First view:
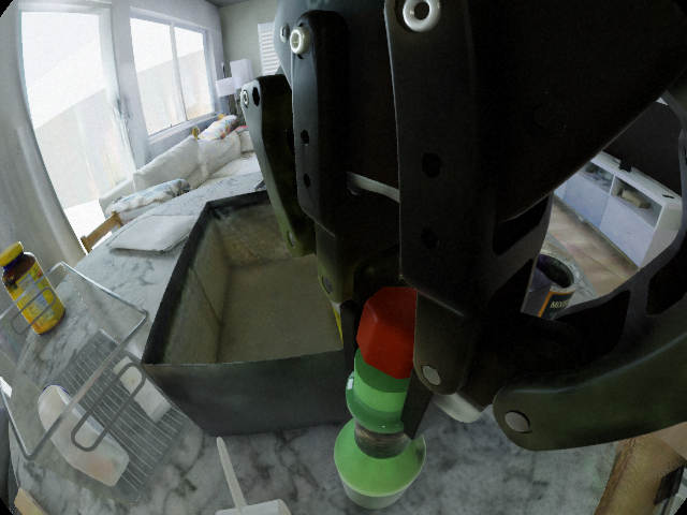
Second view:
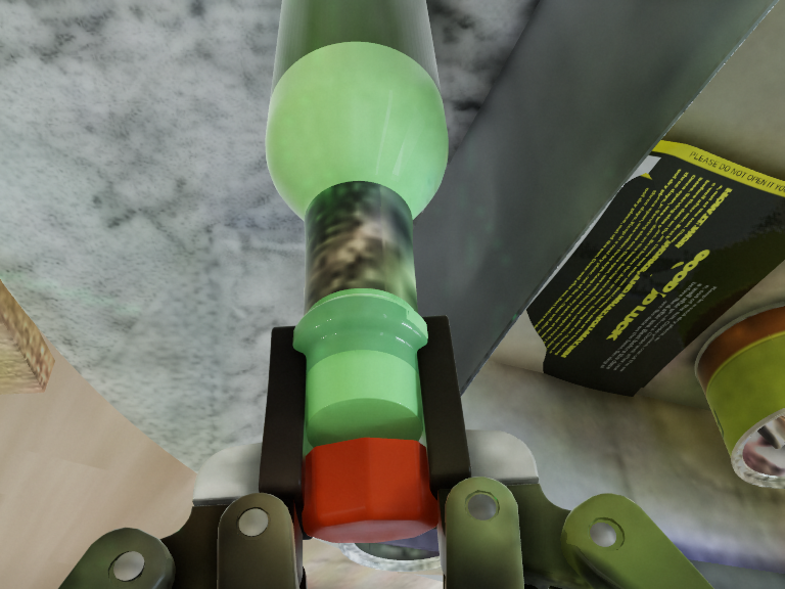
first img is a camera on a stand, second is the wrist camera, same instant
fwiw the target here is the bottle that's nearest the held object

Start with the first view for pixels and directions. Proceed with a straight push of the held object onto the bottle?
Not yet. Swing the held object's rear end 10 deg left and 13 deg to the near side, pivoting on its leading end. Shift the held object 1.3 mm left and 2.1 mm to the near side. Then push it straight on.
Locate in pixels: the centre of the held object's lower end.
x=398, y=347
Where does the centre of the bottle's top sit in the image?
x=392, y=360
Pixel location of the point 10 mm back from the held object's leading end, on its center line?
x=408, y=318
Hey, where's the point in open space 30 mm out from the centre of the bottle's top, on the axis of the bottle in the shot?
x=400, y=278
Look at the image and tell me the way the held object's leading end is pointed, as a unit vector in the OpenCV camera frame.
[-0.15, 0.90, 0.41]
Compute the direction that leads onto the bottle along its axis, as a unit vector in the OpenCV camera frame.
[0.06, 0.82, 0.57]
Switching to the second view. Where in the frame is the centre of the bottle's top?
x=364, y=432
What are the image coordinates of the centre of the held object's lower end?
x=367, y=456
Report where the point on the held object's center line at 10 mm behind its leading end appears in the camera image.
x=370, y=512
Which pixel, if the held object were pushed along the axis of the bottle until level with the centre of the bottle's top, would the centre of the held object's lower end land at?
x=367, y=439
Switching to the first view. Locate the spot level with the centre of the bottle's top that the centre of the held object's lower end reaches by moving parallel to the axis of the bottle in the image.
x=397, y=354
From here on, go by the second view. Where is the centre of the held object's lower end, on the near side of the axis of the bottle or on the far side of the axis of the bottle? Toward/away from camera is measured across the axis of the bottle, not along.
Far side
